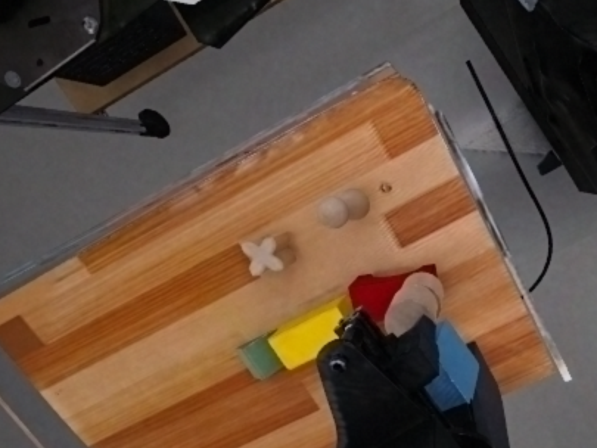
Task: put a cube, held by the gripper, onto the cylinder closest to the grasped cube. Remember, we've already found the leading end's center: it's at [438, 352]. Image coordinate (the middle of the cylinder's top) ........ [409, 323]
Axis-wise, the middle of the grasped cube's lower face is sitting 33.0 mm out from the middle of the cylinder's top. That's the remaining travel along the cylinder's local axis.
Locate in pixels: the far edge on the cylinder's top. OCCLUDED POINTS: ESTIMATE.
[404, 346]
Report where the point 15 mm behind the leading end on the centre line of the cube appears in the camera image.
[431, 371]
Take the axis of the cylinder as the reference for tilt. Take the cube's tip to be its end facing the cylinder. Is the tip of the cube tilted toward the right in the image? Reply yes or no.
yes
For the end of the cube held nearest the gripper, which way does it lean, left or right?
left
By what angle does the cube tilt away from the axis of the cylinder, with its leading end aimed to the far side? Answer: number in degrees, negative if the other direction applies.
-11
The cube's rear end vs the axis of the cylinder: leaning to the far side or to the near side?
Far side
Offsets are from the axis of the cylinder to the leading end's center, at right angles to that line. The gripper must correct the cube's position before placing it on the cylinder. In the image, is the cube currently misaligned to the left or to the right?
To the right
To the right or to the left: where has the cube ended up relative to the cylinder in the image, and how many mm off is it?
To the right, 18.5 mm
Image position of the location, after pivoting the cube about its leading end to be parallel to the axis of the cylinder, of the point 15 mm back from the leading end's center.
[436, 367]
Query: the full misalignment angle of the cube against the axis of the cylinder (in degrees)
13
